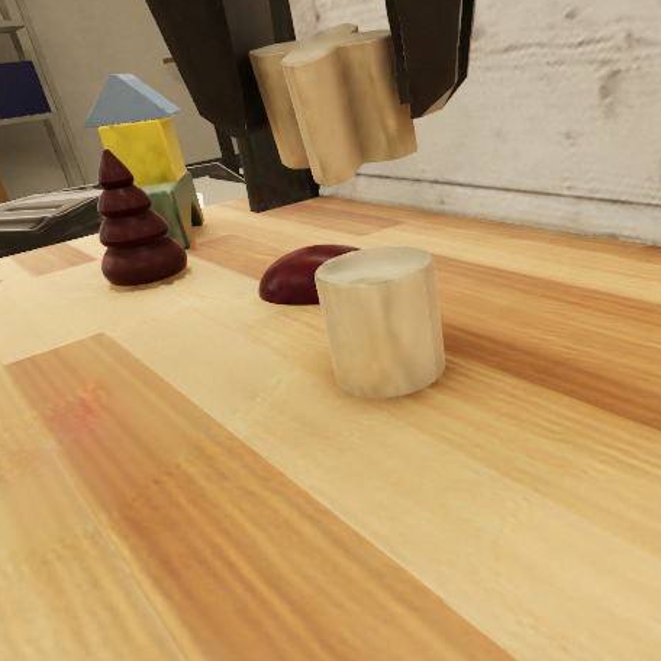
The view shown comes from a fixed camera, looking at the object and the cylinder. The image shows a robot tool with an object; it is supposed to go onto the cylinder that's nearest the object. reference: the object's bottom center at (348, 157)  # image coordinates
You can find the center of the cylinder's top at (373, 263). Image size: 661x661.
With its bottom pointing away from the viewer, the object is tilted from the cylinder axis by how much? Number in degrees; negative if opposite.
11
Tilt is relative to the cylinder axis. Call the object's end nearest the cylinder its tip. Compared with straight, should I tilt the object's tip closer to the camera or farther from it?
Closer to the camera.
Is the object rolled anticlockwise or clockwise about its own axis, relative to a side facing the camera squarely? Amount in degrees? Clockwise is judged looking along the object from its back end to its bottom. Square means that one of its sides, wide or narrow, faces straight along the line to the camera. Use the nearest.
Anticlockwise, 25°
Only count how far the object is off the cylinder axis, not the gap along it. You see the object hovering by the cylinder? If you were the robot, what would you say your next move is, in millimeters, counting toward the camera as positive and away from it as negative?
+9.8 mm
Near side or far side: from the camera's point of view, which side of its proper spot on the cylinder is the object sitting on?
Far side
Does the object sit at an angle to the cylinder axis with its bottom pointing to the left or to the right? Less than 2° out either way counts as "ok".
Right
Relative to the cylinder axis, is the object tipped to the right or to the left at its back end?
Left
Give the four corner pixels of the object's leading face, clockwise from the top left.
(280, 163), (368, 130), (421, 150), (326, 189)
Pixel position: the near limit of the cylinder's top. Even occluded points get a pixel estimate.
(377, 282)
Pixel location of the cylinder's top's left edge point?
(313, 272)
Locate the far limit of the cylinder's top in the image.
(370, 246)
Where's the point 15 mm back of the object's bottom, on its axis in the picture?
(332, 89)
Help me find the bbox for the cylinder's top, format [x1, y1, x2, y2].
[313, 244, 433, 284]
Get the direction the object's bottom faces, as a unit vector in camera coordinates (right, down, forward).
[0.14, 0.75, 0.65]
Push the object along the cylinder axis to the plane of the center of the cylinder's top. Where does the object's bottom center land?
(364, 252)
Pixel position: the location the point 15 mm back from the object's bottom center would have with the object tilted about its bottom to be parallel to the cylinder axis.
(337, 87)
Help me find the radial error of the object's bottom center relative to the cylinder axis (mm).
9.9 mm
